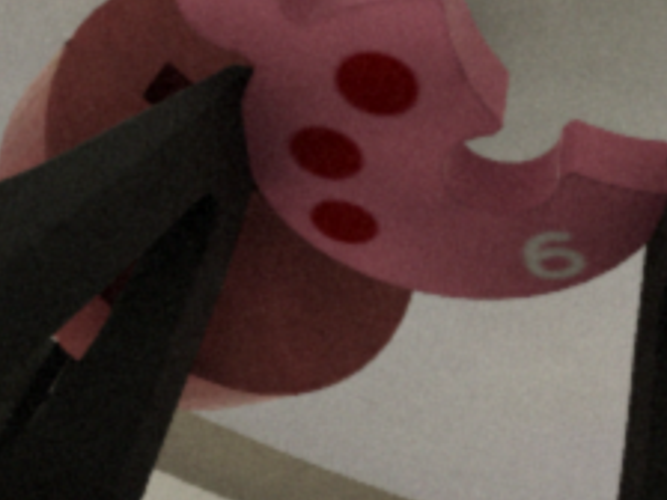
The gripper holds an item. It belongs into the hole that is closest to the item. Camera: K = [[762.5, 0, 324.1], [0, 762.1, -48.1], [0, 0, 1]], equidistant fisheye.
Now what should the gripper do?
Twist the item 2° clockwise, as seen from its back end. Shift the item 10.8 mm toward the top of the picture and 10.6 mm away from the viewer. Then slide it straight in.

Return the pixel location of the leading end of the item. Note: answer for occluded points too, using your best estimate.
[320, 221]

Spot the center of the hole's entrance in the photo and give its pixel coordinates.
[261, 168]

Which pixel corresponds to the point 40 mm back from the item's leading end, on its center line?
[568, 92]

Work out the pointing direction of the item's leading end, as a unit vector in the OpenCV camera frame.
[-0.63, 0.53, 0.56]

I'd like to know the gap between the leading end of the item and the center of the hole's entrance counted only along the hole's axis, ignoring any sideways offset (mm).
16.5 mm

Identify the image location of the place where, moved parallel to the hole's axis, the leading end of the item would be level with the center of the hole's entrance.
[249, 254]

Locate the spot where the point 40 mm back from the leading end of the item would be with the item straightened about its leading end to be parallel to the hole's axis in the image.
[567, 89]

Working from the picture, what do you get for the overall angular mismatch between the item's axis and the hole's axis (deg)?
1°
